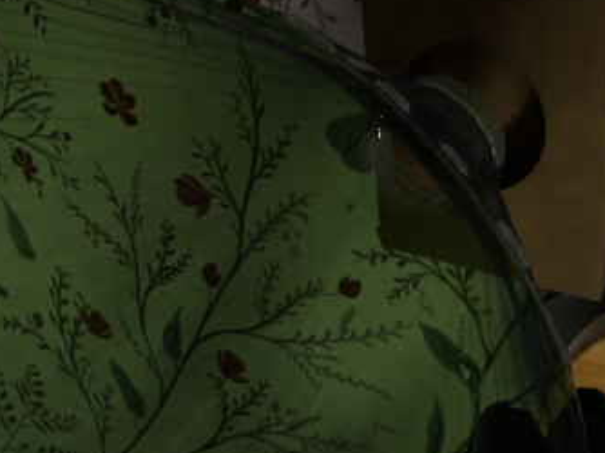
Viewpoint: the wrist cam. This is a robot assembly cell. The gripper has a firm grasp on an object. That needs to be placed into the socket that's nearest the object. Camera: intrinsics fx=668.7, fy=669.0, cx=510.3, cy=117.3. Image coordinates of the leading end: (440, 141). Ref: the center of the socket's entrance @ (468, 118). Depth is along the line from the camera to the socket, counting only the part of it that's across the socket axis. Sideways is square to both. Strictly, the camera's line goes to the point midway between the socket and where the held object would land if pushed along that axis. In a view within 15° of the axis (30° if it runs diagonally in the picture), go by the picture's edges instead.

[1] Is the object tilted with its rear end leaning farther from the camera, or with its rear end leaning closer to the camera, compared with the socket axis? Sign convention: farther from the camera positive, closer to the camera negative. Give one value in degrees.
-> -6
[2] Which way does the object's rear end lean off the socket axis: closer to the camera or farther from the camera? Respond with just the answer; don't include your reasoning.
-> closer
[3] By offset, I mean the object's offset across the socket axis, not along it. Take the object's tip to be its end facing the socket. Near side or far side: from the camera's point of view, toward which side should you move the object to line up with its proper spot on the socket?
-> Near side
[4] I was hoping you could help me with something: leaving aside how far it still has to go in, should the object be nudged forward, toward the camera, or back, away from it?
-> forward
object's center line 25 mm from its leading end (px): (386, 189)
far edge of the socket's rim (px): (419, 159)
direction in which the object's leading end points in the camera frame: [0.29, -0.31, 0.90]
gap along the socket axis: 7.4 mm
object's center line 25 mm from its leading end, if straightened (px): (375, 193)
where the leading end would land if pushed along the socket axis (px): (455, 128)
